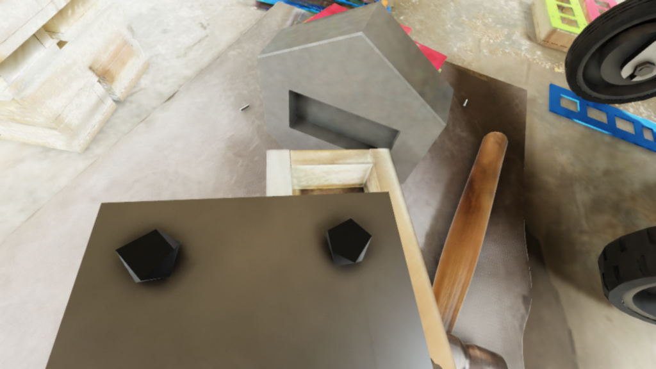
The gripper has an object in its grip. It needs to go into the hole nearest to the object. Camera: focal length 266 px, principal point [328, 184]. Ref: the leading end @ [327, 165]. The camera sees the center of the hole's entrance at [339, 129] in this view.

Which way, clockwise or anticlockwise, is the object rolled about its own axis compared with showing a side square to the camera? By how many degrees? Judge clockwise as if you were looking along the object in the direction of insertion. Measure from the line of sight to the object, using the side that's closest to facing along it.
12° clockwise
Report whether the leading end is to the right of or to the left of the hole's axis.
Right
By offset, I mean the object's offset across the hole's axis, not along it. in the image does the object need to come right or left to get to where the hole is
left
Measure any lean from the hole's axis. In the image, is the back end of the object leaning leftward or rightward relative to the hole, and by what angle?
Rightward, 27°
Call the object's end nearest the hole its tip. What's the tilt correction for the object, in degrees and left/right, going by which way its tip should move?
27° right
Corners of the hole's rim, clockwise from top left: [288, 89], [401, 131], [383, 163], [289, 127]
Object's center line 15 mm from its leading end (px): [329, 182]
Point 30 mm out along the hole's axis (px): [325, 157]
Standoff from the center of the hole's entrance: 36.4 mm
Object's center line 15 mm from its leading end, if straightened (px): [319, 181]
